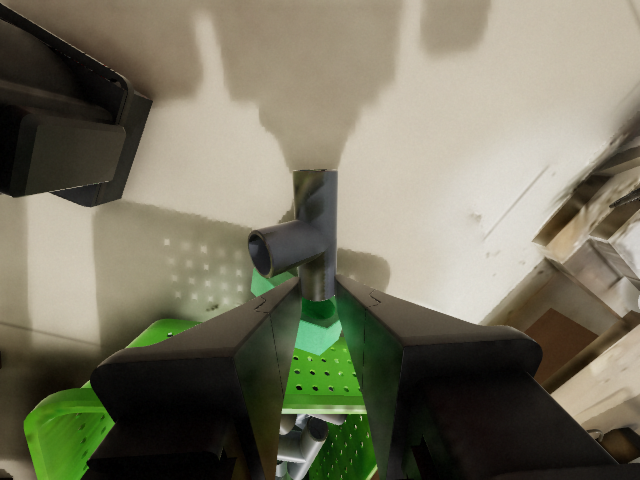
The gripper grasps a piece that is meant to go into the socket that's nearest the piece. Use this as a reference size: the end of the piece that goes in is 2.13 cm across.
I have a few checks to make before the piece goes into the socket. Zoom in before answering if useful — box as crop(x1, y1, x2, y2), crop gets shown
crop(240, 130, 470, 360)
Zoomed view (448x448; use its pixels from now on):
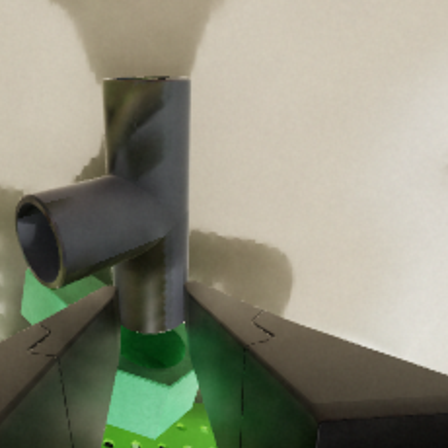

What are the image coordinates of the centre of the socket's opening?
[149, 341]

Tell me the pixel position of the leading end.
[151, 312]

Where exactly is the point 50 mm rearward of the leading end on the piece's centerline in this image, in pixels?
[147, 141]

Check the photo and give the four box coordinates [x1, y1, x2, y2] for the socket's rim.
[113, 318, 185, 368]

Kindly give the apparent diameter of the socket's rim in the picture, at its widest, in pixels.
74 px

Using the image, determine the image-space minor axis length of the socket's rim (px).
47 px

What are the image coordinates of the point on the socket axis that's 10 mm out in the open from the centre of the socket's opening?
[156, 314]

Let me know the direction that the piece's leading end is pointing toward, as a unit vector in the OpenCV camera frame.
[0.02, 0.94, 0.35]

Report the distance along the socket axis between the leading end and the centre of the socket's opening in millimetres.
10.8 mm

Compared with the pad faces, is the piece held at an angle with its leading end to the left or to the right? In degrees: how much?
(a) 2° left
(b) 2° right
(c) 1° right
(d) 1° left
a

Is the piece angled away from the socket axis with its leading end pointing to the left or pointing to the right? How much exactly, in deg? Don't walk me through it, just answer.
Right, 14°
